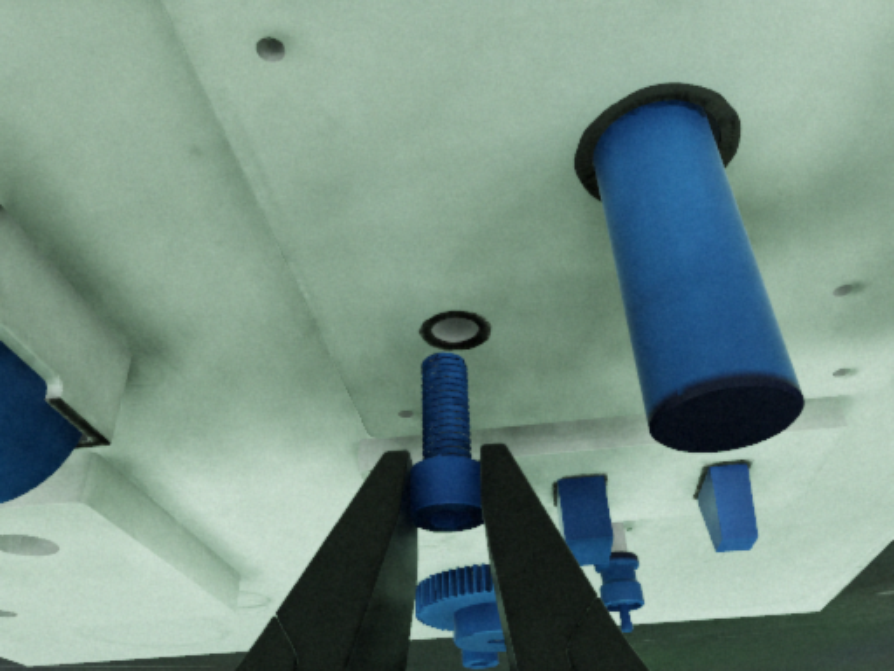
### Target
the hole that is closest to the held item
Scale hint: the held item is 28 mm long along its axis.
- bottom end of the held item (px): (444, 364)
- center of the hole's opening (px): (455, 331)
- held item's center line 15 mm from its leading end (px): (446, 443)
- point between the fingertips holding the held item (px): (455, 457)
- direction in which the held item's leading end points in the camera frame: [-0.03, -0.82, 0.57]
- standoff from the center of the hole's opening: 8.1 mm
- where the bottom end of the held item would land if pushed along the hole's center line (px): (442, 326)

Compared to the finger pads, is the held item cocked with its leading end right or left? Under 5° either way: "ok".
ok

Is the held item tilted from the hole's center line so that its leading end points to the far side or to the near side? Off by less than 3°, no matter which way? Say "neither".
neither

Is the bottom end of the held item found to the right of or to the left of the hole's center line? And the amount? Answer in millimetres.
2.3 mm left

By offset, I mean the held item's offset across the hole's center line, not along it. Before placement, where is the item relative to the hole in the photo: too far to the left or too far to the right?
It's too far to the left.

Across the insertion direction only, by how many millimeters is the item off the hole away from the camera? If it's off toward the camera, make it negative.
-1.8 mm

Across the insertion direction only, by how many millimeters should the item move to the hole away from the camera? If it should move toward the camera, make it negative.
+1.8 mm
